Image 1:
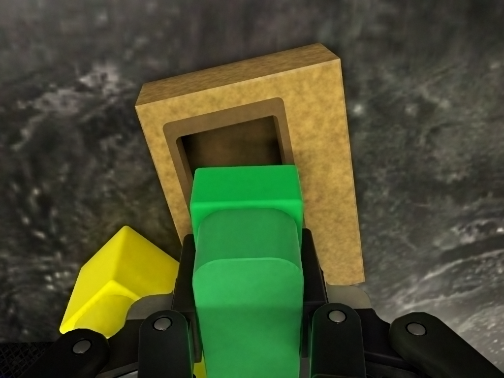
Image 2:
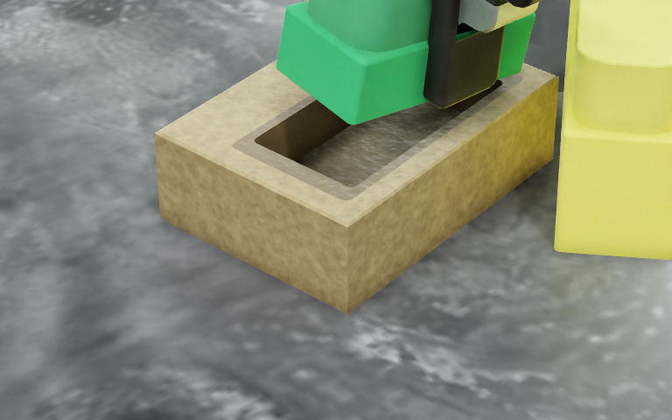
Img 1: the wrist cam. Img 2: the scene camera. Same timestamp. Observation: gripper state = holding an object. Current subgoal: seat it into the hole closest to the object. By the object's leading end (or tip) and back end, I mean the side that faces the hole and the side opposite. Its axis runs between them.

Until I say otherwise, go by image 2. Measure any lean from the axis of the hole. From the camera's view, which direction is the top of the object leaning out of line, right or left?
Right

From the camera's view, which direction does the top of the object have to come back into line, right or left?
Left

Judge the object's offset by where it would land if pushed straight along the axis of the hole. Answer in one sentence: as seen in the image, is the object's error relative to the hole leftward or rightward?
Its error is rightward.

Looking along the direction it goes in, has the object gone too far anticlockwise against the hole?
No

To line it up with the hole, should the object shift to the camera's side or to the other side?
the camera's side

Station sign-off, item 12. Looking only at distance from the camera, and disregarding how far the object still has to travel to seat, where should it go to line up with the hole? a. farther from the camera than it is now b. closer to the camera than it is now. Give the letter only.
b
